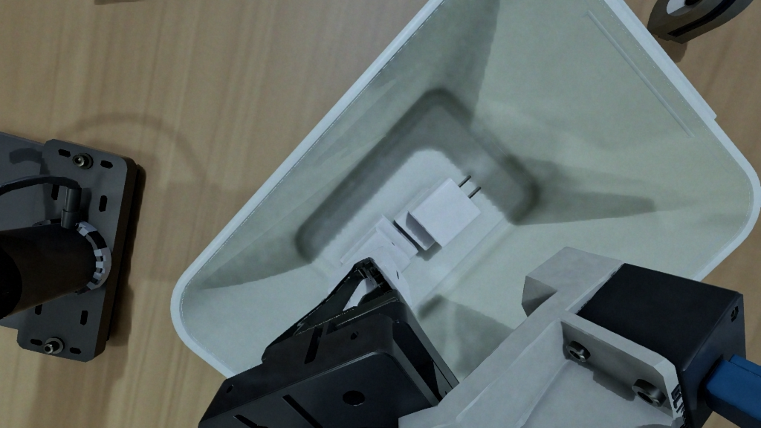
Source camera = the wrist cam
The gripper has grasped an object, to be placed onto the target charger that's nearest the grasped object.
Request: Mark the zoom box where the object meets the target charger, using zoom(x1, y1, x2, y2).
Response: zoom(290, 210, 420, 340)
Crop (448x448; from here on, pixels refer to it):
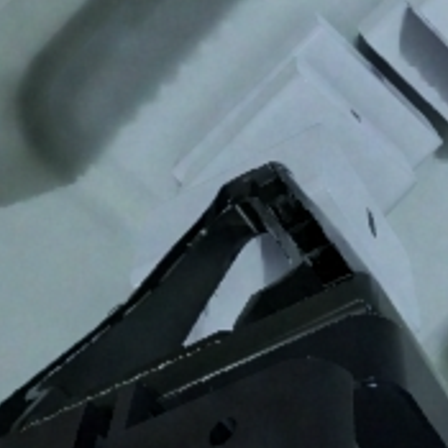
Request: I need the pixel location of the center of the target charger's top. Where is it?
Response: [297, 193]
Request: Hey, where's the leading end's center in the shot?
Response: [280, 230]
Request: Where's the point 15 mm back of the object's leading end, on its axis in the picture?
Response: [278, 274]
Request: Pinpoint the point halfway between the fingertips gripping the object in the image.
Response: [309, 260]
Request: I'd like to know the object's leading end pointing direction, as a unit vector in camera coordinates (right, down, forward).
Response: [-0.02, -0.35, 0.94]
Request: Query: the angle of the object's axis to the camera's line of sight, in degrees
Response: 34°
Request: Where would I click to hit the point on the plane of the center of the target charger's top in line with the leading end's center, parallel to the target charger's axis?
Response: [280, 200]
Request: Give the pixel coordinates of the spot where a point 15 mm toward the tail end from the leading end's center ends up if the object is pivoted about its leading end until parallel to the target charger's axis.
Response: [280, 258]
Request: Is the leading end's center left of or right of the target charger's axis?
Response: left
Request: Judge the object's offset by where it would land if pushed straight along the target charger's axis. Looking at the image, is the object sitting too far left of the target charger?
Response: Yes
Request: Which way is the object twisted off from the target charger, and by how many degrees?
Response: Clockwise, 16°
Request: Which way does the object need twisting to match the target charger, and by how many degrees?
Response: Counterclockwise, 16°
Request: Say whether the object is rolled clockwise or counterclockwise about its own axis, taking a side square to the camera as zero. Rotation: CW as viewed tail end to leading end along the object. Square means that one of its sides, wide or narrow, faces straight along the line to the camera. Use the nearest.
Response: counterclockwise
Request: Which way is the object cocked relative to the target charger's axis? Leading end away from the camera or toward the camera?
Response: toward
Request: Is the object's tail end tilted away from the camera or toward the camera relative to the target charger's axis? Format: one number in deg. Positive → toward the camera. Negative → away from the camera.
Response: -14
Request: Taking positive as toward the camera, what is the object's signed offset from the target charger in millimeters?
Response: -1.4 mm
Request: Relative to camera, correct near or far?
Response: Near
